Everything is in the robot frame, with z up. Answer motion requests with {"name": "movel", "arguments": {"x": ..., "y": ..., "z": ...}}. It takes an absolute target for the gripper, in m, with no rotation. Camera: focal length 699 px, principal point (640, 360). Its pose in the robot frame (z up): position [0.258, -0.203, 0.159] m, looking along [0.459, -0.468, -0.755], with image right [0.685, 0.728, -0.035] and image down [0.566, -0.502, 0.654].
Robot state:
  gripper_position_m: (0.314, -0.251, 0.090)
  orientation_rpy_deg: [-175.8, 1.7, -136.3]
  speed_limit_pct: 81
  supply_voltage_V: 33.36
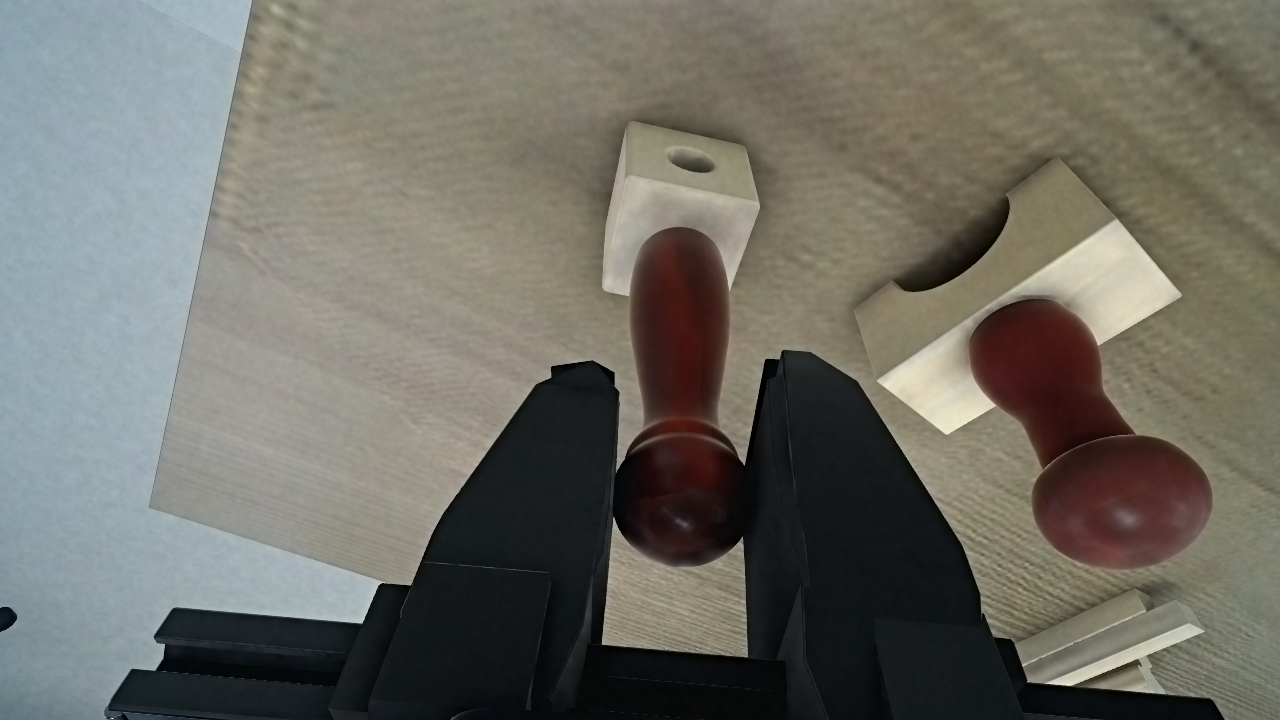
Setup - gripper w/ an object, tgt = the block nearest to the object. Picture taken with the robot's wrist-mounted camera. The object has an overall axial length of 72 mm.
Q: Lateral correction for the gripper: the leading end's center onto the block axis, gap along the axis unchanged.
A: {"name": "movel", "arguments": {"x": 0.315, "y": -0.253, "z": 0.090}}
